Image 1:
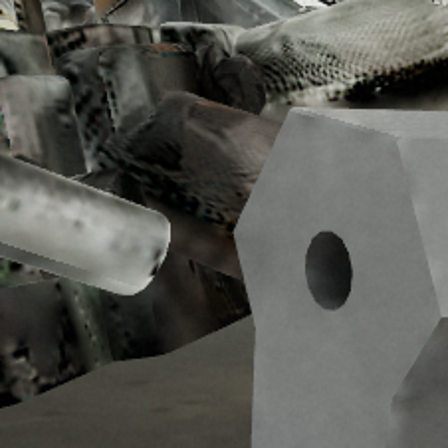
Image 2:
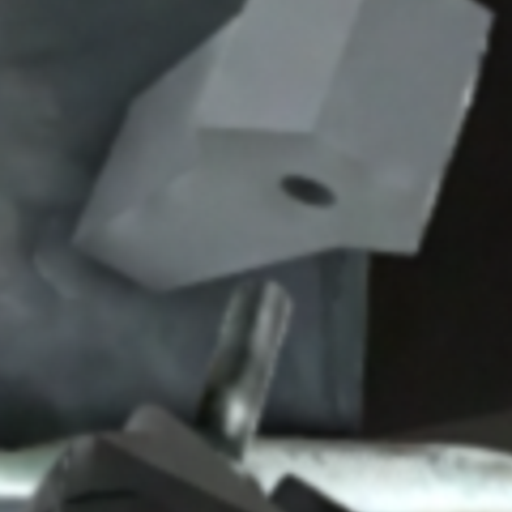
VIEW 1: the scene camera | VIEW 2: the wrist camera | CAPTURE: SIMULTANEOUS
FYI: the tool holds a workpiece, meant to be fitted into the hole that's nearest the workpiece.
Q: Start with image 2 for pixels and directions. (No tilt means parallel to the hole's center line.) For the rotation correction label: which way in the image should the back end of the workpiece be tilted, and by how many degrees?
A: Left, 3°
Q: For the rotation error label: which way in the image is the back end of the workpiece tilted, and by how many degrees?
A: Right, 3°
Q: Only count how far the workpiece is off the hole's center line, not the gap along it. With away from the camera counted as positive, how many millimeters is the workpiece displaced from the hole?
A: -3.5 mm
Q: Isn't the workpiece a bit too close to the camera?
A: Yes
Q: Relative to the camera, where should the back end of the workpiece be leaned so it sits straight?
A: Away from the camera
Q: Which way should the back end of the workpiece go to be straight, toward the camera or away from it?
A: Away from the camera, by 25°.
